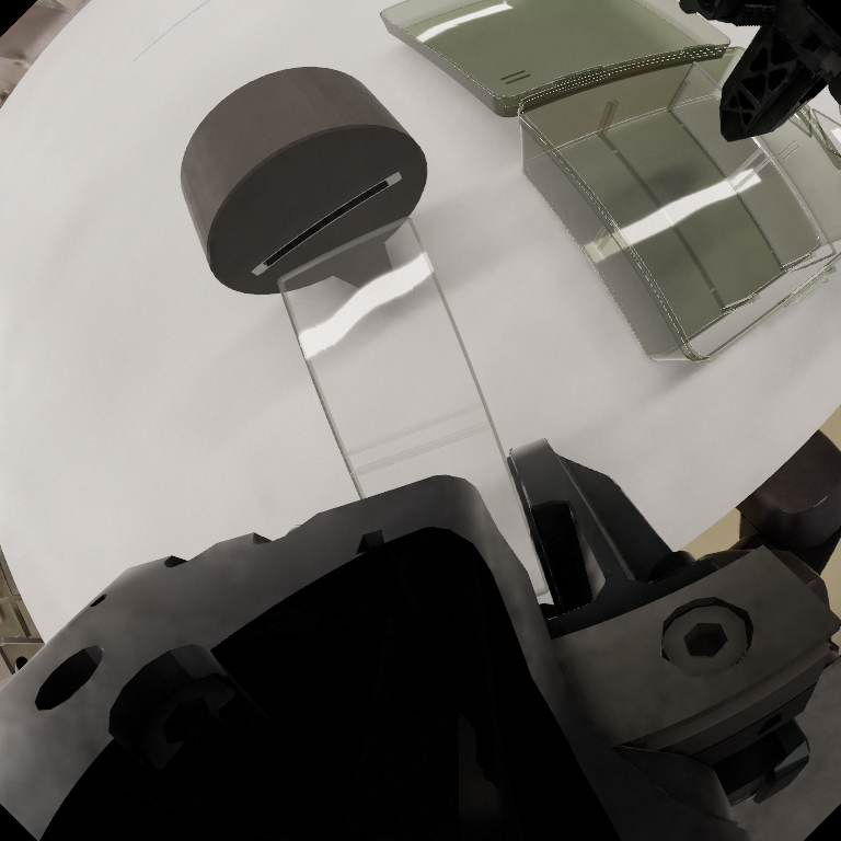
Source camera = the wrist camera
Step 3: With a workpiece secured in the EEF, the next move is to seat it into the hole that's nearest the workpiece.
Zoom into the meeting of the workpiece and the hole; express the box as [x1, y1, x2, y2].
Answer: [160, 120, 600, 560]
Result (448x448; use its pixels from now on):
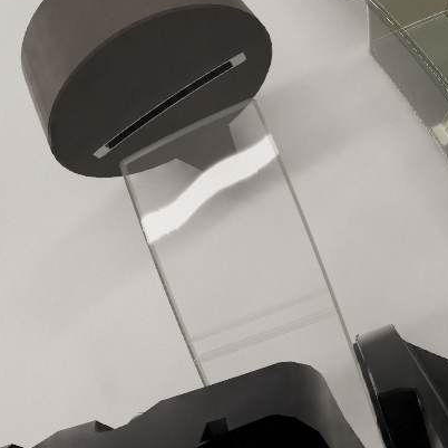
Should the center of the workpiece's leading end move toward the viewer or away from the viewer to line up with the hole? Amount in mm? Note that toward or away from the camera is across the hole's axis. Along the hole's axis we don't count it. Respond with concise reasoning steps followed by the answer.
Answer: Leading end at [184, 129], hole at [167, 104]
Gap along the axis ≈ 11.1 mm
Pushed straight in, it lands at [167, 100]
Its miss has a component of 3.5 px toward the viewer
Scale that way ≈ 1.99 px/mm
Offset = 3.5 / 1.99 = 1.8 mm
=> 1.8 mm away
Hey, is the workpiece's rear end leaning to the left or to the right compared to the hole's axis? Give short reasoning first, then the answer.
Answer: Leading end at [184, 129]
50 mm back along its center line: [253, 308]
If it were straight, that would be at [282, 295]
The difference has a component of 32.0 px to the left
At about 4.15 px/mm, that's 32.0 / 4.15 = 7.7 mm
Its rear end leans asin(7.7 / 50) = 9° that way, so its leading end points to the right
=> left
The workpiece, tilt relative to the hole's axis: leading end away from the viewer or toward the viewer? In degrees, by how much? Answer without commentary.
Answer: 7 deg toward
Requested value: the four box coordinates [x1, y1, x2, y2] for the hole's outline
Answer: [104, 60, 233, 149]
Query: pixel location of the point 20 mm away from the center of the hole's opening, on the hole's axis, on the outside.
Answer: [199, 158]
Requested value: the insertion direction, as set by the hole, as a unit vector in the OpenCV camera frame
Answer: [-0.50, -0.87, 0.04]
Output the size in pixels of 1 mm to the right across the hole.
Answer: 3.7
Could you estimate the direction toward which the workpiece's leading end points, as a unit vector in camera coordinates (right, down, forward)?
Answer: [-0.36, -0.93, -0.08]
